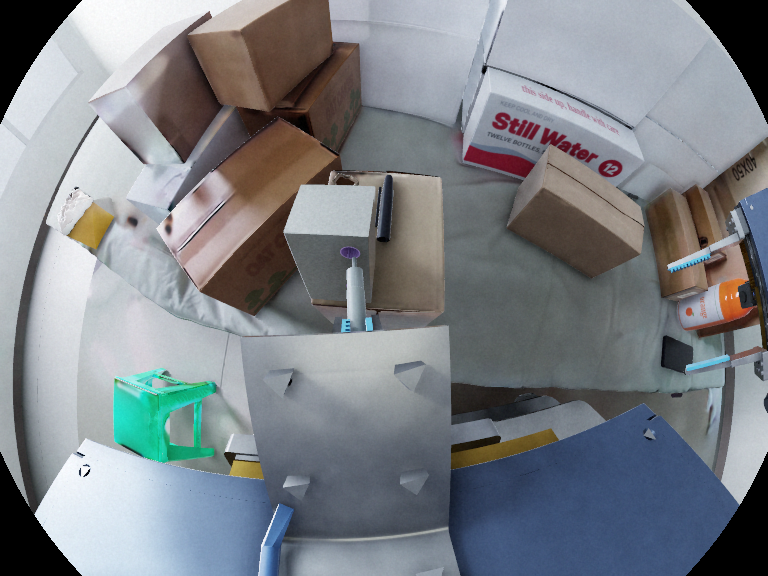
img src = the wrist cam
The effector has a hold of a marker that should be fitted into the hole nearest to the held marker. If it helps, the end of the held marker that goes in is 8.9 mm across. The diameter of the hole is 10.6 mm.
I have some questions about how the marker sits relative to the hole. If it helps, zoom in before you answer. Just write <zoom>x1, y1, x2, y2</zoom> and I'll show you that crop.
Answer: <zoom>300, 200, 400, 300</zoom>
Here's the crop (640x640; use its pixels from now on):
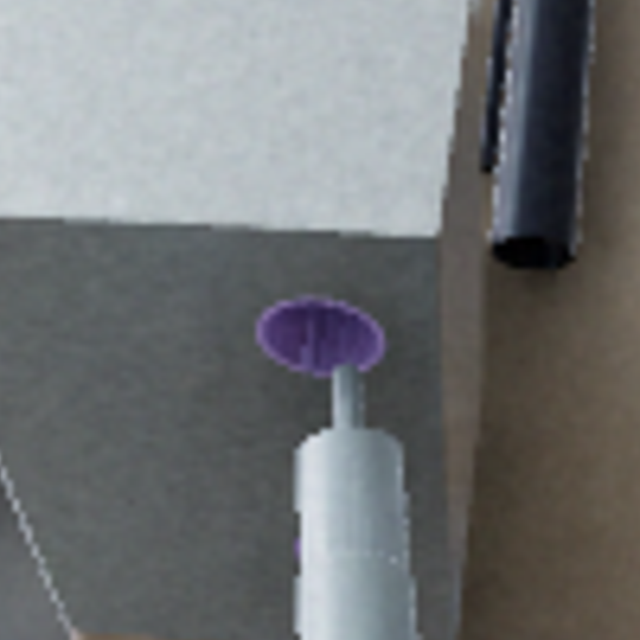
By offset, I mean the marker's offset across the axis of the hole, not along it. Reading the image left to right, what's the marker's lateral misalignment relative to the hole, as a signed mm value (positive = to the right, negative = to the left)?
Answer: +2.7 mm
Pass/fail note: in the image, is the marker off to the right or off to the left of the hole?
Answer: Off to the right
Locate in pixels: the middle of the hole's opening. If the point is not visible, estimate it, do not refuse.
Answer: (320, 338)
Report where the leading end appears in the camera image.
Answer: (346, 365)
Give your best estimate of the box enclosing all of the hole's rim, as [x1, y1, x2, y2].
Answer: [262, 302, 378, 371]
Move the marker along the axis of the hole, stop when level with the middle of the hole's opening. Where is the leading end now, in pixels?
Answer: (351, 334)
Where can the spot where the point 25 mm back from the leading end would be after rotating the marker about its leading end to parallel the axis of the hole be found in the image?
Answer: (309, 611)
